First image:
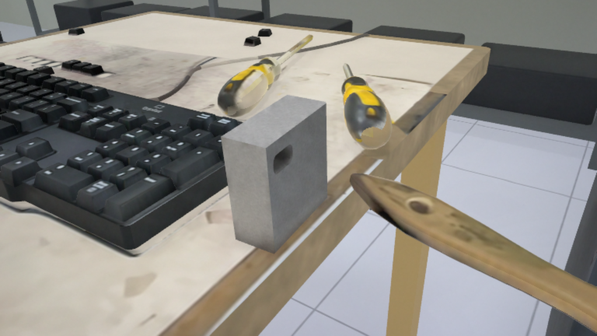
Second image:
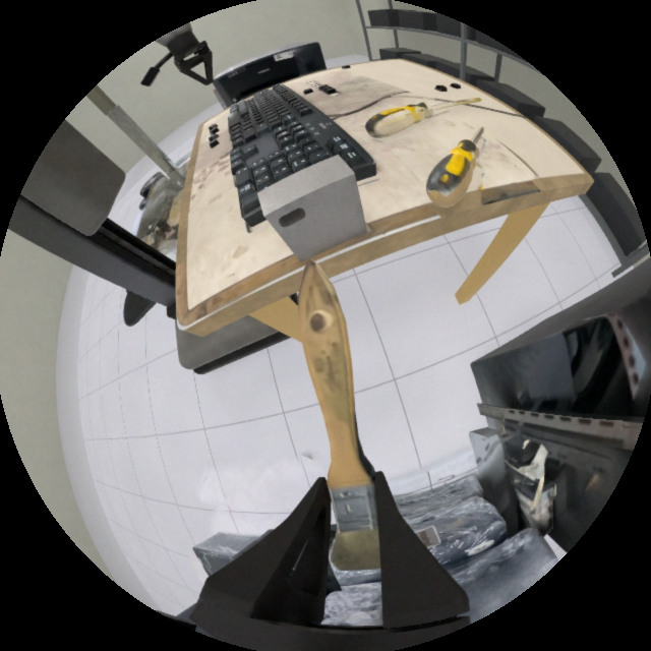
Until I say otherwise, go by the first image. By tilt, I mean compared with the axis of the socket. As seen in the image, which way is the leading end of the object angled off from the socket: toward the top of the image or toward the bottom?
top
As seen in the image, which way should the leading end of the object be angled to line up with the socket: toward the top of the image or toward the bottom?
bottom
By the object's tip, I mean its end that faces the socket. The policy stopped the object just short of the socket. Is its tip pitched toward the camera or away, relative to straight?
Its tip is pitched away from the camera.
